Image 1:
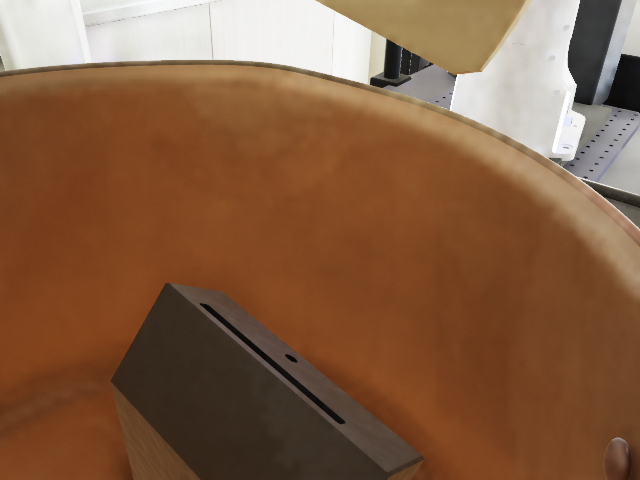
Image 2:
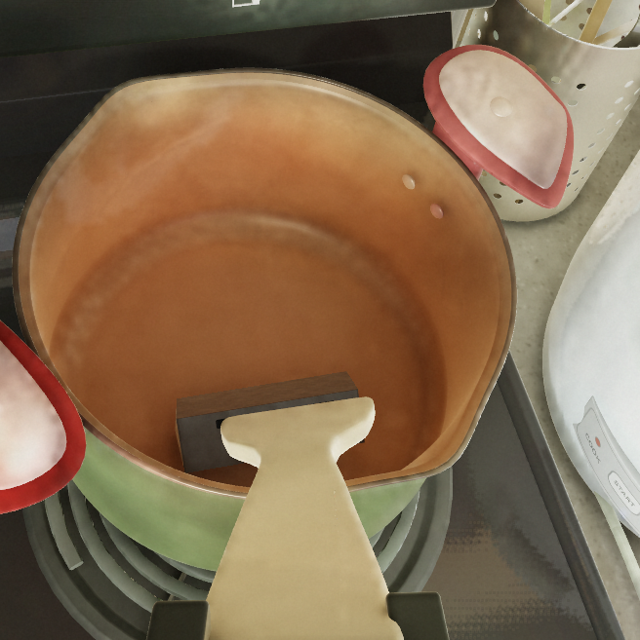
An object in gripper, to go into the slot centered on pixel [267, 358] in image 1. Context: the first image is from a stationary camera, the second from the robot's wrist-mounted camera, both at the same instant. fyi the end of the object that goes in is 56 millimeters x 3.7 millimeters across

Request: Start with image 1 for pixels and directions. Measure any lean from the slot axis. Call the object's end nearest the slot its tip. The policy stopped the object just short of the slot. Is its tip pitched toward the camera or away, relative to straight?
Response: Its tip is pitched away from the camera.
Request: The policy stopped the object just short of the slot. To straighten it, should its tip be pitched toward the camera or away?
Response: Its tip should be pitched toward the camera.
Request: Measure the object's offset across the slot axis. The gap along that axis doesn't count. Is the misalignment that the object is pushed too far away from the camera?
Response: No
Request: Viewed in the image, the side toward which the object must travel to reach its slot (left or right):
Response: Right
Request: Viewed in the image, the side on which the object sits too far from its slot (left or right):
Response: Left
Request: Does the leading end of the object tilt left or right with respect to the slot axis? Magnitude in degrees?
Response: right, 1°
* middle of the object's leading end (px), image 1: (375, 33)
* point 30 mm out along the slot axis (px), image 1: (321, 266)
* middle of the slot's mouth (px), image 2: (276, 414)
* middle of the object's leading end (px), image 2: (298, 408)
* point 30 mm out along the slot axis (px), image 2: (282, 433)
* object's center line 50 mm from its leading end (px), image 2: (297, 426)
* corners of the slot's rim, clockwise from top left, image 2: (215, 420), (335, 400), (336, 409), (216, 428)
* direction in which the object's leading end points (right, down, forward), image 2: [-0.04, -0.01, 1.00]
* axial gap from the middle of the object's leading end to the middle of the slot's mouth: 85 mm
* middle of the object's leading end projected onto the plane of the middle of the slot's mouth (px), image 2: (279, 359)
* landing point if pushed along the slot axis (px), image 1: (194, 346)
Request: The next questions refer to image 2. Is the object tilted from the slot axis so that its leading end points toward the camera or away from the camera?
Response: away
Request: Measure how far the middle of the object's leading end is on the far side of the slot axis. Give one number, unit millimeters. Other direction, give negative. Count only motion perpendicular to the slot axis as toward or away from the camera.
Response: -25
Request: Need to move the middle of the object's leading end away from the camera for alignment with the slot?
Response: yes
